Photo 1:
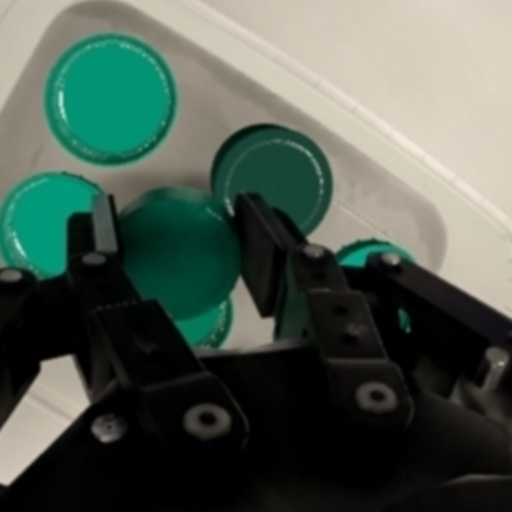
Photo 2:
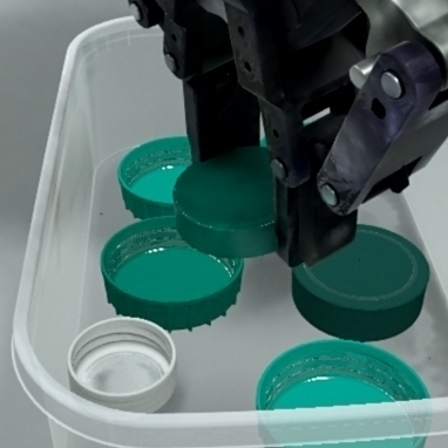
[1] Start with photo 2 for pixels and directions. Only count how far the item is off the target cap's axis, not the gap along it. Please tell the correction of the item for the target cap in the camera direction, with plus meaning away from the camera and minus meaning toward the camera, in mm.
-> -15.0 mm

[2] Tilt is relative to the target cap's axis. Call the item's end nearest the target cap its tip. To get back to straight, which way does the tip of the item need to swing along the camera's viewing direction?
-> Toward the camera

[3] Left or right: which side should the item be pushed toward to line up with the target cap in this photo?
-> left

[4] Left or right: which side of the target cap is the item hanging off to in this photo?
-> right

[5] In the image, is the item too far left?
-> No

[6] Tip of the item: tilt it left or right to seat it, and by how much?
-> Left by 7°

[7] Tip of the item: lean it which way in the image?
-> Left

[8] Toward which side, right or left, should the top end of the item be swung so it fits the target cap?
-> right
